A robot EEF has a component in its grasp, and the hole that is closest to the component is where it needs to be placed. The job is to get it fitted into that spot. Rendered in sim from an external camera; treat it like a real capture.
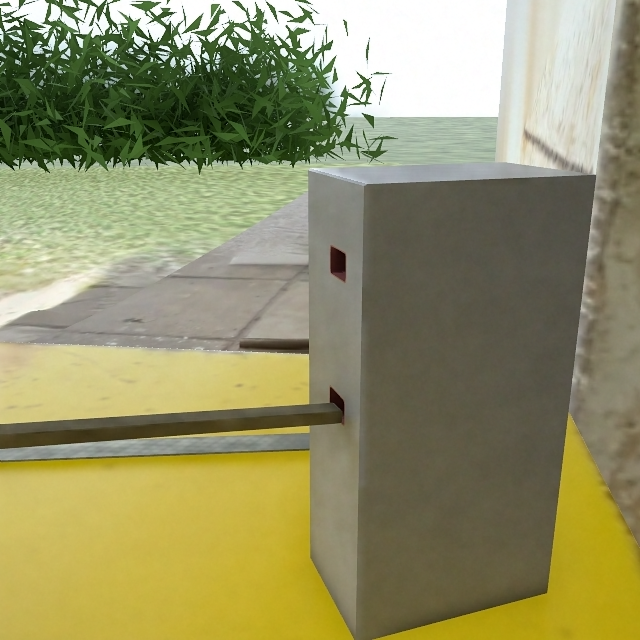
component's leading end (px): [338, 412]
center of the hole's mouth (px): [336, 405]
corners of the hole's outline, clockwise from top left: [329, 385], [344, 401], [344, 426], [329, 409]
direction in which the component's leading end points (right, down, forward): [0.94, -0.02, 0.34]
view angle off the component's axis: 69 deg
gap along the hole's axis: 1.0 mm
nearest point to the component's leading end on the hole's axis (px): [332, 406]
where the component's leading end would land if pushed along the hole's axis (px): [342, 412]
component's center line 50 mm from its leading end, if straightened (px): [108, 447]

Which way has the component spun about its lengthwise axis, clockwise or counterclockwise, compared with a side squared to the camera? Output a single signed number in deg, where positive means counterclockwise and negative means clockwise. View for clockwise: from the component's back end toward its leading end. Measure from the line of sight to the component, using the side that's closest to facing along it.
-22

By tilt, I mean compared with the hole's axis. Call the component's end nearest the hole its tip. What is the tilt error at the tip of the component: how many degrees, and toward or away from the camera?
2° away from the camera

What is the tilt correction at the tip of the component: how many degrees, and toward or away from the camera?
2° toward the camera

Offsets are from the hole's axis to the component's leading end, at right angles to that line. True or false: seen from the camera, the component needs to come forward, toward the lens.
False

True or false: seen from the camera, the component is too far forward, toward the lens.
True

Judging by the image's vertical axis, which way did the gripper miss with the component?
Down
